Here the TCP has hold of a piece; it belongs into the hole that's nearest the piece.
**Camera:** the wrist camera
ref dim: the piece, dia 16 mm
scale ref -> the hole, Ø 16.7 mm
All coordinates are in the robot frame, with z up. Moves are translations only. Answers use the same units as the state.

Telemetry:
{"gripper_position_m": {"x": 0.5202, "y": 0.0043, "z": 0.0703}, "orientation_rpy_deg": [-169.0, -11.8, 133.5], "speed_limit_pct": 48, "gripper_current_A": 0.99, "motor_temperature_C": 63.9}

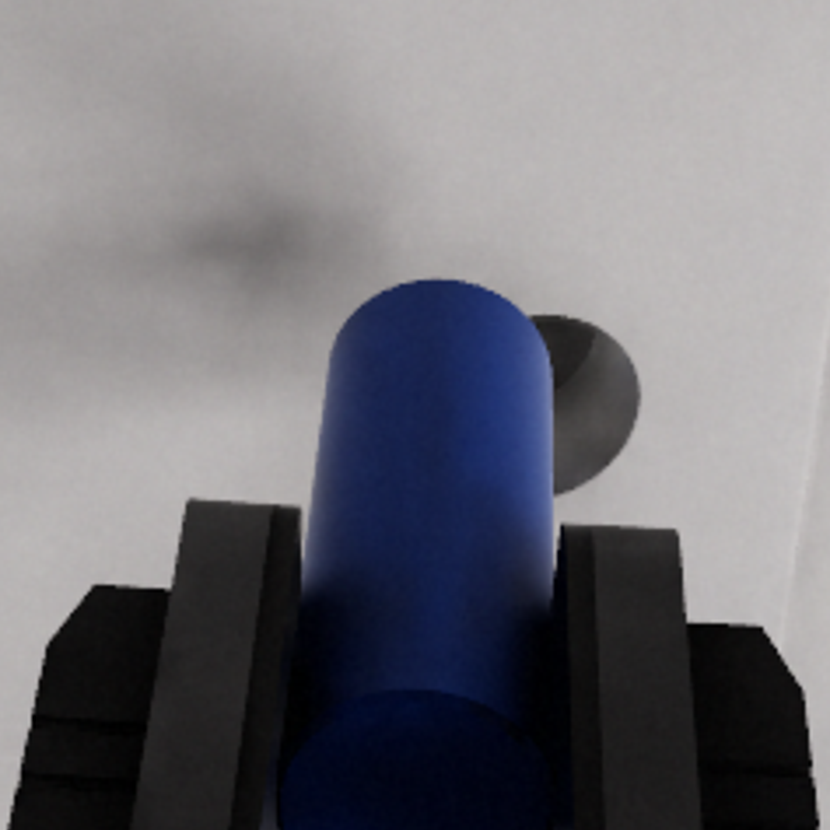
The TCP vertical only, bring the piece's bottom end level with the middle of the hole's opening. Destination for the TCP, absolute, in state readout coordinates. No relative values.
{"x": 0.5202, "y": 0.0043, "z": 0.0584}

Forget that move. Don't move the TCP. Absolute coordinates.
{"x": 0.5202, "y": 0.0043, "z": 0.0703}
